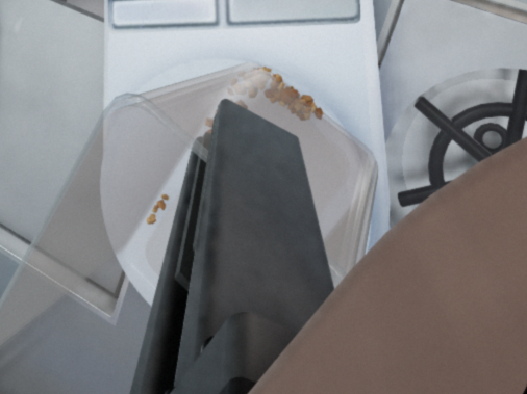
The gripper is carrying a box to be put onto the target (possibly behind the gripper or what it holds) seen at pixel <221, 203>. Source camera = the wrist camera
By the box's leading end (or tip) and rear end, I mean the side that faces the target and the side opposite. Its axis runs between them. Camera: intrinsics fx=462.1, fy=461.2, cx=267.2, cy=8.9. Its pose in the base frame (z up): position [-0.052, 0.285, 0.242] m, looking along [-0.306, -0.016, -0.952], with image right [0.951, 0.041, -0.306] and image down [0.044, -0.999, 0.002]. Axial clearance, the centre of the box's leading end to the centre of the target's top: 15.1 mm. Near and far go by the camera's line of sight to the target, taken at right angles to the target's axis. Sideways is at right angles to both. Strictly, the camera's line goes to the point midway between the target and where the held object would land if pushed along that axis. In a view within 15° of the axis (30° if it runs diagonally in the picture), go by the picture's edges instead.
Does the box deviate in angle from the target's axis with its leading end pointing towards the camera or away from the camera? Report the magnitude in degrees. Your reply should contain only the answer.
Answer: Towards, 6°

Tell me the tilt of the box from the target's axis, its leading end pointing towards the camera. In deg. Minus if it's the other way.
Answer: 6

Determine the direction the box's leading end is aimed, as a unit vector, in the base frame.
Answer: [0.06, 0.09, -0.99]

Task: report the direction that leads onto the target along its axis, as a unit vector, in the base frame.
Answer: [0.00, 0.00, -1.00]

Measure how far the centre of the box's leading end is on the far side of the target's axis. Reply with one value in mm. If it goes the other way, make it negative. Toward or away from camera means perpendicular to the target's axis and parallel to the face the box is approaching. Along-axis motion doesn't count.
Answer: -12.9

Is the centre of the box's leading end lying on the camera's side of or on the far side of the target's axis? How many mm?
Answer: Camera's side, 12.9 mm

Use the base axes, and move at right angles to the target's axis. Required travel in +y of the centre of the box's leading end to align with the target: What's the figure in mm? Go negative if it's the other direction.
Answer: -4.6

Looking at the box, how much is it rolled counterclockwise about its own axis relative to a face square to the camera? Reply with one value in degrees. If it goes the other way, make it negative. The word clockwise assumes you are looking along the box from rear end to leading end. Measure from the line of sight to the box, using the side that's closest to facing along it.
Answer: 4
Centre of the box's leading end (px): (238, 212)
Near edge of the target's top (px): (316, 100)
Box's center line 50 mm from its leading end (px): (176, 284)
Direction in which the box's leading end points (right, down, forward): [0.37, -0.09, 0.93]
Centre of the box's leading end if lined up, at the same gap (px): (207, 216)
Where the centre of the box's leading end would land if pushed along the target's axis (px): (250, 199)
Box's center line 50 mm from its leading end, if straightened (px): (184, 274)
